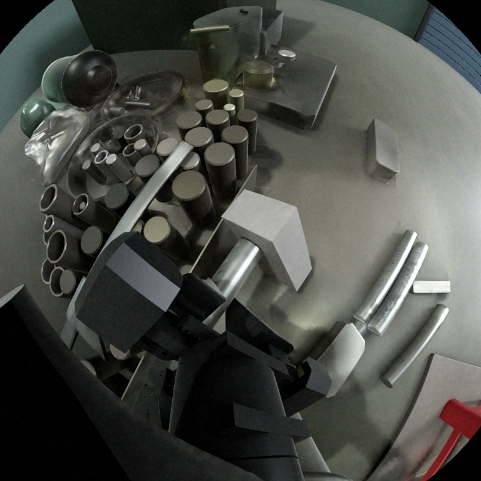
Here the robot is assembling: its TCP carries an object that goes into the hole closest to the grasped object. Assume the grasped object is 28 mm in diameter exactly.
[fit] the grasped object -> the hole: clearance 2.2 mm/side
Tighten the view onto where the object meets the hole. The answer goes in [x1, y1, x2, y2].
[180, 220, 280, 320]
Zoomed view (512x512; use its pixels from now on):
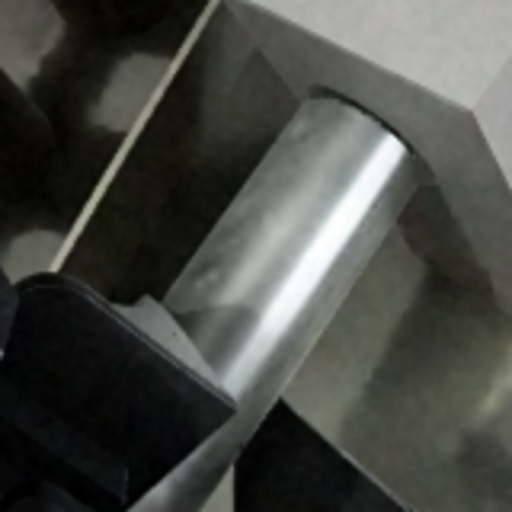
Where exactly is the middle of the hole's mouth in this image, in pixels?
[371, 135]
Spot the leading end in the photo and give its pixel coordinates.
[363, 139]
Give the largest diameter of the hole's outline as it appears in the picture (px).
159 px
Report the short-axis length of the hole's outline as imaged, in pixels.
36 px
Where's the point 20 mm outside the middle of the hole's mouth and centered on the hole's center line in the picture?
[311, 212]
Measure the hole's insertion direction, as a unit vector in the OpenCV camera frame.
[0.61, -0.77, 0.21]
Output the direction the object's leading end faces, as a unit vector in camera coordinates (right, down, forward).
[0.54, -0.76, 0.35]
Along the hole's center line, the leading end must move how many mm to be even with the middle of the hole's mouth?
2.4 mm
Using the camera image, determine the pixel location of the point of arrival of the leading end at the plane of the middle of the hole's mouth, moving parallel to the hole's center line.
[370, 130]
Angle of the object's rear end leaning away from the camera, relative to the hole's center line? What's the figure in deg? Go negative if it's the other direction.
-8
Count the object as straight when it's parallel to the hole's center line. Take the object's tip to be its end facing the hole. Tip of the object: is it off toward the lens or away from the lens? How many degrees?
Away from the lens, 8°
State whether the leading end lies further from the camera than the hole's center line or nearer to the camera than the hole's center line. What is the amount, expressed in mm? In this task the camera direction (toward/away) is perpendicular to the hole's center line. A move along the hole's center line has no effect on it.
Hard to tell from this view: probably between 9.0 mm nearer and 4.0 mm further. A closer look or another angle would help.
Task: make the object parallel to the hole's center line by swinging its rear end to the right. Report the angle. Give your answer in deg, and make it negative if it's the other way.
-3
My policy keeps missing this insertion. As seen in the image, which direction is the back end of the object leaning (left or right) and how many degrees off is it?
Right, 3 degrees
